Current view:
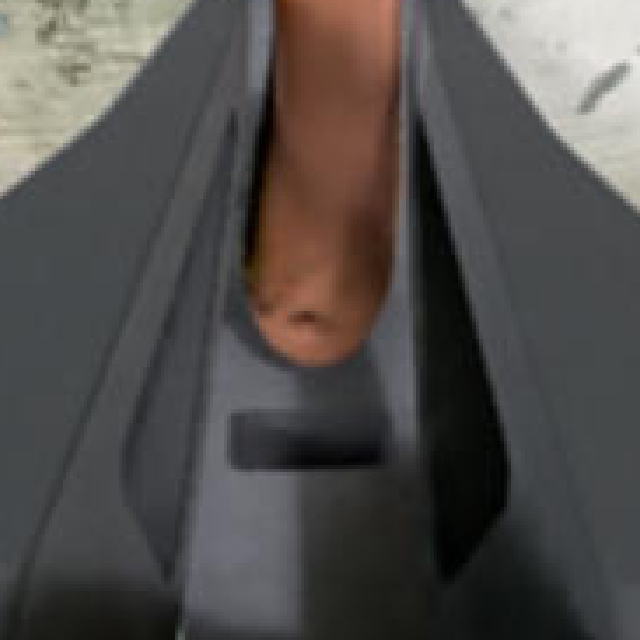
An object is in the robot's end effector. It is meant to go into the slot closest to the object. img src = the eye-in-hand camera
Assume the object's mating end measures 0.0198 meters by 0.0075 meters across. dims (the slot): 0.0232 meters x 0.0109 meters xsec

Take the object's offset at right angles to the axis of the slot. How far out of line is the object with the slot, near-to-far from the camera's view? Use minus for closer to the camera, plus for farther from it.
+12.5 mm
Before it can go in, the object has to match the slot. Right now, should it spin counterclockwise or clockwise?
counterclockwise
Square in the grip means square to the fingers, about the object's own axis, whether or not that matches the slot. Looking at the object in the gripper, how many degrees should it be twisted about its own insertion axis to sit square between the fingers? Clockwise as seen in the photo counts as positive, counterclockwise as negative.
-6°
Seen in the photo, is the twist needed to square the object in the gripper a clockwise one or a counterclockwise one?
It's a counterclockwise twist.
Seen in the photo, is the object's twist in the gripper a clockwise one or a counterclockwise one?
It's a clockwise twist.
